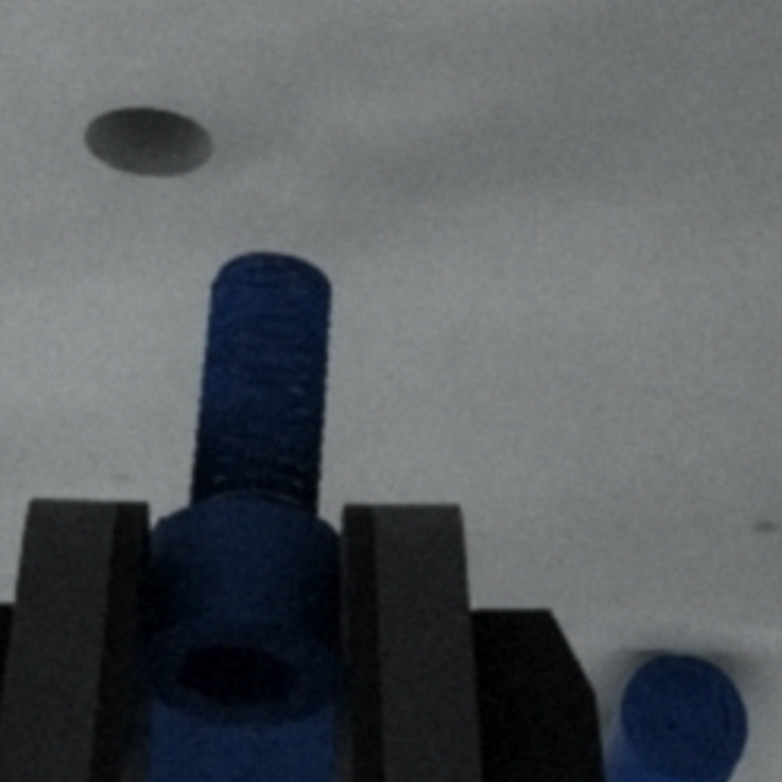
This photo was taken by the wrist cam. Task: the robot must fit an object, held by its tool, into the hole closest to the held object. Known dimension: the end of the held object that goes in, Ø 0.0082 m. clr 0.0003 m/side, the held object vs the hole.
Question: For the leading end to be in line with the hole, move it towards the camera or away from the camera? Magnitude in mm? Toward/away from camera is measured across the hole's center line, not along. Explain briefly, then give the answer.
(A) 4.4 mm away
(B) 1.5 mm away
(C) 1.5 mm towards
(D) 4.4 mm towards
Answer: Leading end at (272, 283), hole at (149, 144)
Gap along the axis ≈ 8.9 mm
Pushed straight in, it lands at (281, 169)
Its miss has a component of 11.3 px away from the camera
Scale that way ≈ 7.46 px/mm
Offset = 11.3 / 7.46 = 1.5 mm
So: C
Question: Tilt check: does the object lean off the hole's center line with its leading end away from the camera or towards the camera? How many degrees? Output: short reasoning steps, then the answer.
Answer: Leading end at (272, 283)
20 mm back along its center line: (249, 544)
If it were straight, that would be at (247, 569)
The difference has a component of 20.8 px towards the camera
At about 6.23 px/mm, that's 20.8 / 6.23 = 3.3 mm
Its back end leans asin(3.3 / 20) = 9° that way, so its leading end points away from the camera
So: 9° away
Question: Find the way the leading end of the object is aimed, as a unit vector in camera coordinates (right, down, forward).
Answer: [0.06, -0.67, 0.74]
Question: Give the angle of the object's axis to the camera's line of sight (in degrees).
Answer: 52
